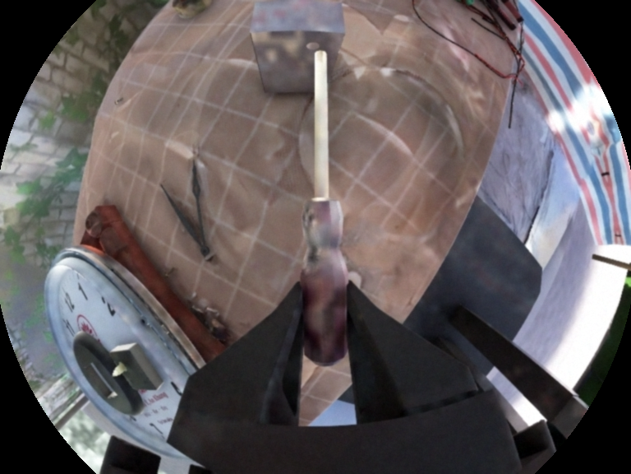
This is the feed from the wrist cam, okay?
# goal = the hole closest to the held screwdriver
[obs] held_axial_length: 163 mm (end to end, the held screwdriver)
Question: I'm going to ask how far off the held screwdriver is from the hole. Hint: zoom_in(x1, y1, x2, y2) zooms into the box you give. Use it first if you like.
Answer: zoom_in(270, 10, 370, 110)
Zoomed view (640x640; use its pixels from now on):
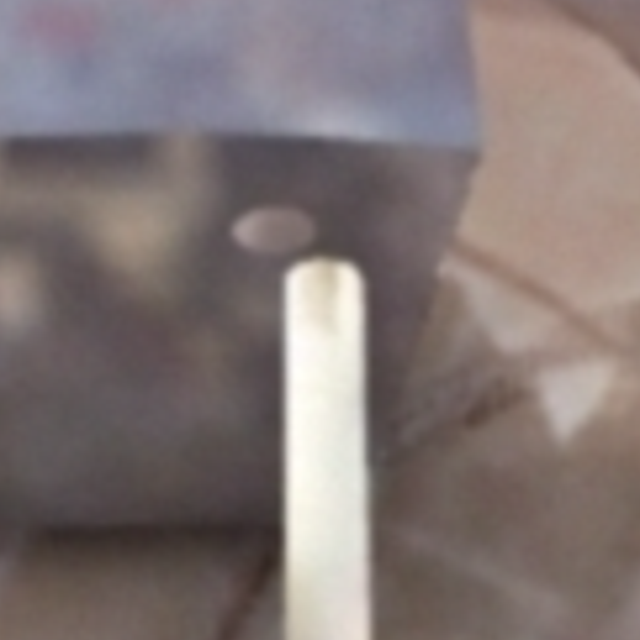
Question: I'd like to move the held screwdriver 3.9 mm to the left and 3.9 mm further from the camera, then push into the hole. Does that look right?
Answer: Yes. It's already straight, so go ahead.
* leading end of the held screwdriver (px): [323, 280]
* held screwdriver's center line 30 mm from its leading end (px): [339, 560]
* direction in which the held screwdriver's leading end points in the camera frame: [-0.03, -0.99, -0.11]
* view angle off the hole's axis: 49°
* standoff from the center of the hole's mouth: 9.7 mm
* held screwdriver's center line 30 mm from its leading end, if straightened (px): [333, 566]
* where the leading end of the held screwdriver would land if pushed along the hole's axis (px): [320, 203]
